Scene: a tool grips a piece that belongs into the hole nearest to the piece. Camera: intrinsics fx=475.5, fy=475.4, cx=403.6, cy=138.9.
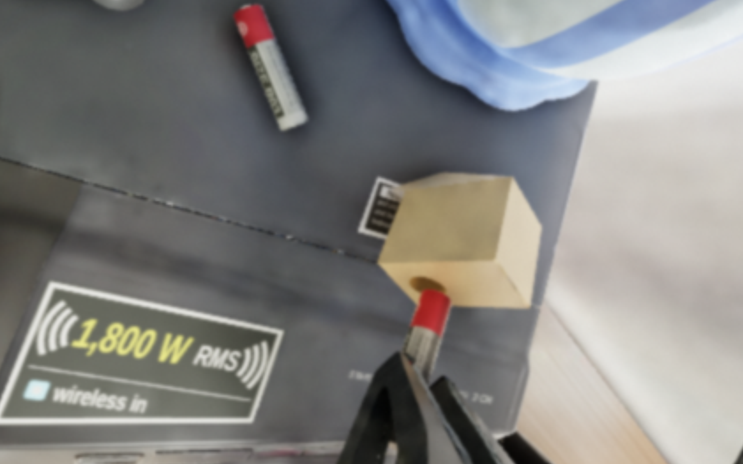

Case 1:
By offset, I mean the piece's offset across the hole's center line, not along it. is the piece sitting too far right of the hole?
yes
